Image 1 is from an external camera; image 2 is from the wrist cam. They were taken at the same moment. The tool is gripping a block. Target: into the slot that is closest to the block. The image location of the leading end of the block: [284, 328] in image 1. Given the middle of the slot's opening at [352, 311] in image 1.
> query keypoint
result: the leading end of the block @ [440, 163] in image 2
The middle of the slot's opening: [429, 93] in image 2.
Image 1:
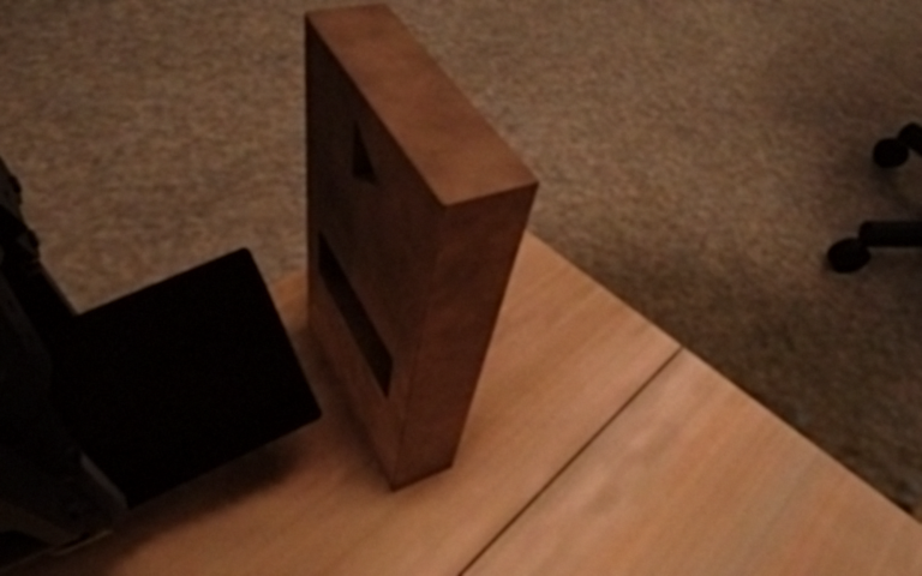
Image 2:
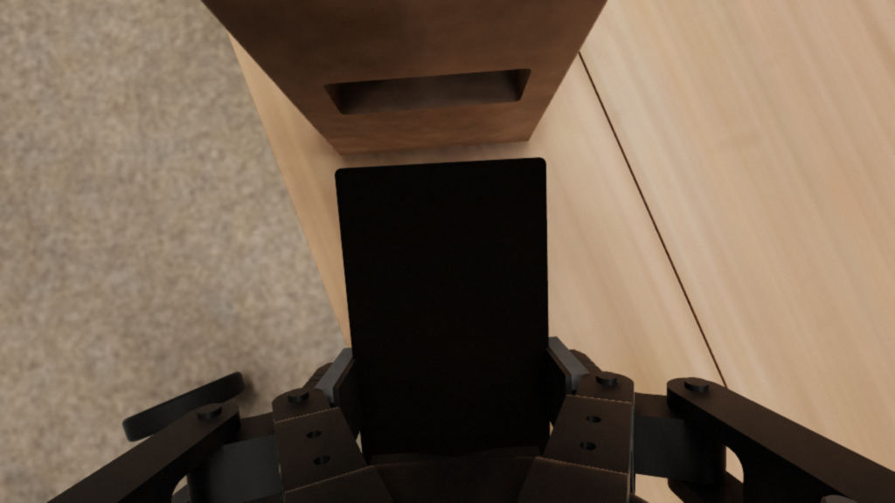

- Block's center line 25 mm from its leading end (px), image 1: [210, 360]
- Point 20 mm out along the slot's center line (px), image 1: [296, 328]
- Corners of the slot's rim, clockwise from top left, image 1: [318, 227], [393, 360], [387, 401], [318, 272]
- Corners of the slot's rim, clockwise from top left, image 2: [321, 84], [532, 68], [519, 101], [341, 115]
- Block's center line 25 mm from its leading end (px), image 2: [444, 243]
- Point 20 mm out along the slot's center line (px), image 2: [433, 153]
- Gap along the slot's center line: 2.47 cm
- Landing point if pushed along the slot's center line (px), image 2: [434, 86]
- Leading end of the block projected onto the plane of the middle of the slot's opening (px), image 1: [354, 306]
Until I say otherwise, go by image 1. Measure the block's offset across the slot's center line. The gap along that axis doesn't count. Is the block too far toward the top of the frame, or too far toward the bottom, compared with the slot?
Too far toward the top
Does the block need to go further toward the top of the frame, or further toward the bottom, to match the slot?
Further toward the bottom
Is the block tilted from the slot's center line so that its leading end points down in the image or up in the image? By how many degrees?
7.2° up
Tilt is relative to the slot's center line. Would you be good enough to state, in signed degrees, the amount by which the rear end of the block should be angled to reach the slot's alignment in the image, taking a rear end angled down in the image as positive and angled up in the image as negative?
-7.2°
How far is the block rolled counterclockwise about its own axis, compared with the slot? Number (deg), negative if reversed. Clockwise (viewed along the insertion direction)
-0.2
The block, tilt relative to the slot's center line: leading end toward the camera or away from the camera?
Toward
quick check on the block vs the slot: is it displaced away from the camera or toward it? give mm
toward the camera, 4.9 mm
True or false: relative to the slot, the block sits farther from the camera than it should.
False
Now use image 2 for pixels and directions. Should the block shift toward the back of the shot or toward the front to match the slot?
Toward the back
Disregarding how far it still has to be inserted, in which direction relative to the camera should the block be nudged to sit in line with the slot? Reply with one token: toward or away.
away
